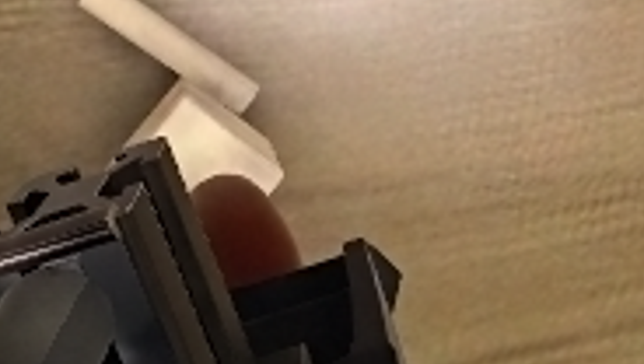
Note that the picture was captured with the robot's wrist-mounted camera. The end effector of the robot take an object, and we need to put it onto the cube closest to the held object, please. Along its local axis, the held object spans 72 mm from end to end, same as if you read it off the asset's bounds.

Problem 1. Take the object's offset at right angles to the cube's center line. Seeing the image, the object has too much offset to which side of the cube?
The right

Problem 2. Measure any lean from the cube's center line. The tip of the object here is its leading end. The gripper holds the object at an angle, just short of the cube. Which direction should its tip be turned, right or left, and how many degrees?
Right, 7 degrees

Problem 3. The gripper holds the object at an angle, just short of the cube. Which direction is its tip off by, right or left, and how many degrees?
Left, 7 degrees

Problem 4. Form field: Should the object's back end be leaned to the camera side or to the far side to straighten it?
The back end should be leaned 5° to the camera side.
